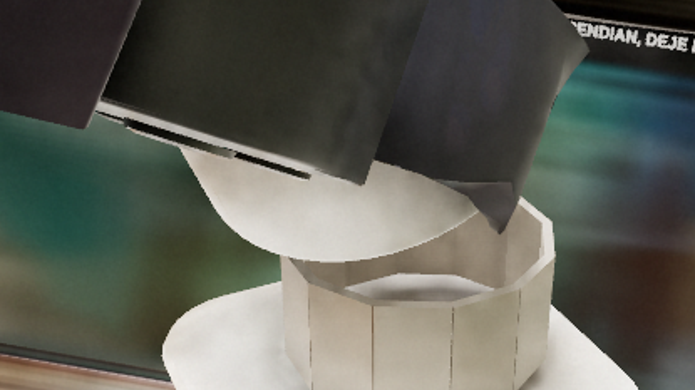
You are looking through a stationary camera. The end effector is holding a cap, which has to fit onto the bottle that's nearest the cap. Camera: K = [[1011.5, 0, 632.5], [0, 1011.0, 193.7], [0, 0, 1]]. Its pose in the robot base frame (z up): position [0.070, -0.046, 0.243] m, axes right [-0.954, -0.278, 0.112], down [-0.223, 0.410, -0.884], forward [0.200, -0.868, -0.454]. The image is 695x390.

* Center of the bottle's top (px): (421, 234)
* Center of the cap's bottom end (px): (380, 131)
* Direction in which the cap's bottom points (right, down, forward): [0.11, 0.65, 0.75]
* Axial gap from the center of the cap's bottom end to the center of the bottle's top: 17.1 mm
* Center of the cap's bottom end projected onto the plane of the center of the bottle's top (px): (380, 248)

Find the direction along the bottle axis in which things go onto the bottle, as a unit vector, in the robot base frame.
[0.00, 0.00, -1.00]

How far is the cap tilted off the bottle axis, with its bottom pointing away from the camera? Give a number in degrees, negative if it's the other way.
20

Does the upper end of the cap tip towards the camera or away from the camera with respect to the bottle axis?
Towards

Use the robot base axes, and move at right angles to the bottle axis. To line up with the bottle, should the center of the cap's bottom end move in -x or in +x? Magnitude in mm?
-x, 3.0 mm

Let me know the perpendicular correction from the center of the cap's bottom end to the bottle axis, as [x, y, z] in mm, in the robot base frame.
[-3.0, -5.9, 0.0]

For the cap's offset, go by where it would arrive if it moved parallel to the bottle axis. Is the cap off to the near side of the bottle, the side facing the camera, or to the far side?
near

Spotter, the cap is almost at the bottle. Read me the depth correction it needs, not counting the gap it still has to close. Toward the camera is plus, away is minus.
-3.9 mm

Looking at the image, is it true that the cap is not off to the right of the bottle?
Yes

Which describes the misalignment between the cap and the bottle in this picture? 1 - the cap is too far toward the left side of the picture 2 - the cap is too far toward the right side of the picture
1

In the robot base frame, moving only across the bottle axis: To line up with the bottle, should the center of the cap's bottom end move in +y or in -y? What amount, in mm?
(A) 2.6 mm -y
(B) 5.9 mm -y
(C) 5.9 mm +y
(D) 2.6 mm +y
B

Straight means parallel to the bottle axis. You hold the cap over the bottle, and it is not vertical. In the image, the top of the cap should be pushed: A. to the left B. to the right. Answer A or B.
B

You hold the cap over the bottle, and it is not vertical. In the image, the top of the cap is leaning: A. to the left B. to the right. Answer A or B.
A
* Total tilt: 26 deg
